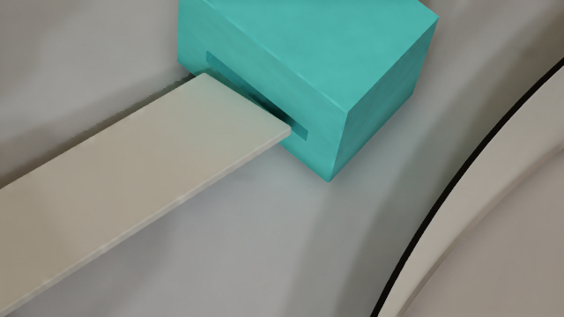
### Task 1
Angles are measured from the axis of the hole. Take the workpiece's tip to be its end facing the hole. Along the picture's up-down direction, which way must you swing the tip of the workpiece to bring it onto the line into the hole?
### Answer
Upward
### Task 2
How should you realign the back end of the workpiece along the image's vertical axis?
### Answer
Tilt it down
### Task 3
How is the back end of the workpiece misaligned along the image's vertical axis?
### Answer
Tilted up
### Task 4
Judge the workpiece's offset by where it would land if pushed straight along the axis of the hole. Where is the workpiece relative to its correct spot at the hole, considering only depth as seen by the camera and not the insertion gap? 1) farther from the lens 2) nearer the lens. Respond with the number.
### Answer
2
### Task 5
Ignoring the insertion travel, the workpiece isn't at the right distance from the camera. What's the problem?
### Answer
It's too close to the camera.
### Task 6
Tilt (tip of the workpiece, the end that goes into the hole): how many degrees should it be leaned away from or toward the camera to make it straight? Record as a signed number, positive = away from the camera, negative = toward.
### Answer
-13.8°
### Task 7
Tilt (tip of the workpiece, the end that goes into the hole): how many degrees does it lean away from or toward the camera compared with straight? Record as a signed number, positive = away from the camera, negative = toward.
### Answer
13.8°
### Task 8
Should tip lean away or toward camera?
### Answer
toward
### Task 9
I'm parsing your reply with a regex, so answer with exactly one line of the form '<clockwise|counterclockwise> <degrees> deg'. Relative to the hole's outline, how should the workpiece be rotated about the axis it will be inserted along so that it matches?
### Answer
clockwise 17.1 deg
